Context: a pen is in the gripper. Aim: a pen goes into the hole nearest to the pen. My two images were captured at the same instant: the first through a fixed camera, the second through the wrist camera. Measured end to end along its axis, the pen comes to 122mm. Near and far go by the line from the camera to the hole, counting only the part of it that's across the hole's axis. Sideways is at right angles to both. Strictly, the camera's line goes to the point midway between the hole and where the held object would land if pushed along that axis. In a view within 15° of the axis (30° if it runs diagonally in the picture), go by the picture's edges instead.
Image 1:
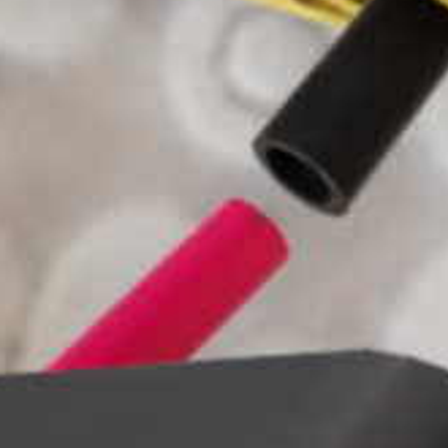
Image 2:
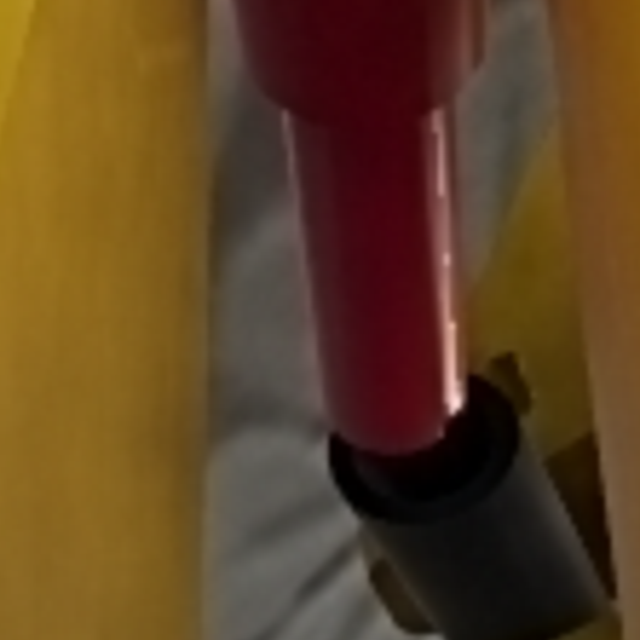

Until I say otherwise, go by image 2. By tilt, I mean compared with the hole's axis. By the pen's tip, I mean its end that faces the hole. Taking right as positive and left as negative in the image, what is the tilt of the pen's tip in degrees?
-10.4°
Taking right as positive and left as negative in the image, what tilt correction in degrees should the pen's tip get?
10.4°
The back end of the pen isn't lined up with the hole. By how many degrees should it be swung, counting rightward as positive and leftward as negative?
-10.4°
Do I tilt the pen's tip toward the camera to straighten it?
Yes.
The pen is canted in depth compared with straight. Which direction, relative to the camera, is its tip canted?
Away from the camera
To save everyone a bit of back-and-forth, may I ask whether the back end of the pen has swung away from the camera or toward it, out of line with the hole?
Toward
